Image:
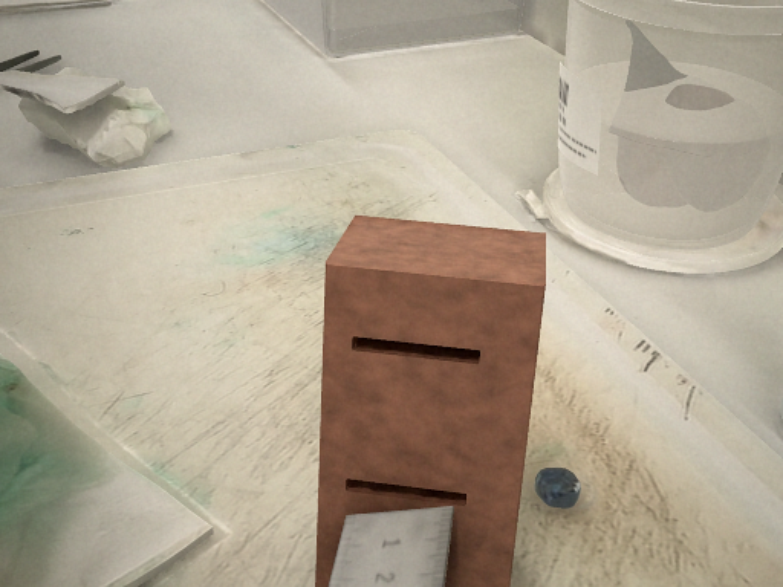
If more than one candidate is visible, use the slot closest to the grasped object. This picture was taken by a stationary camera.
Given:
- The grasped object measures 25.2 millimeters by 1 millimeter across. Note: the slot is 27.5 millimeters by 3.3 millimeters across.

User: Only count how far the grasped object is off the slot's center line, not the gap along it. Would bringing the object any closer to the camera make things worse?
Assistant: No

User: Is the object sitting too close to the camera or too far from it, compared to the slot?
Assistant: Too far

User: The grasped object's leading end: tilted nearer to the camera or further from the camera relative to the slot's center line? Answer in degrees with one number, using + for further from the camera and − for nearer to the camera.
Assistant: -10

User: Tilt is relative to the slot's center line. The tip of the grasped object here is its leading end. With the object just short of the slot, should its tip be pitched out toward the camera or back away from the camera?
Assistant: Back away from the camera

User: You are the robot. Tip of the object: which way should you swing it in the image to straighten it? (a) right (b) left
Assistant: a

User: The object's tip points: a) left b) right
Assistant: a

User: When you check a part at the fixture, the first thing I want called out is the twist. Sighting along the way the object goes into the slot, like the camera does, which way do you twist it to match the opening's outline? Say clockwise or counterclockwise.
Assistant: clockwise

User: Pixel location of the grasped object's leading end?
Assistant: (399, 511)

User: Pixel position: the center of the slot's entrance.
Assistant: (405, 492)

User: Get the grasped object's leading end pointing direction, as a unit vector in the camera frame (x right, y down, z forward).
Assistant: [0.14, -0.51, 0.85]

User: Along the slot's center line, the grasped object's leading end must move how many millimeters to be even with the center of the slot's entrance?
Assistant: 1.7 mm

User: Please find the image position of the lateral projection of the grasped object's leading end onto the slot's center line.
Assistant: (404, 496)

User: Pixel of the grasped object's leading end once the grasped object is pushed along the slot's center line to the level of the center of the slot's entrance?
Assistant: (400, 507)
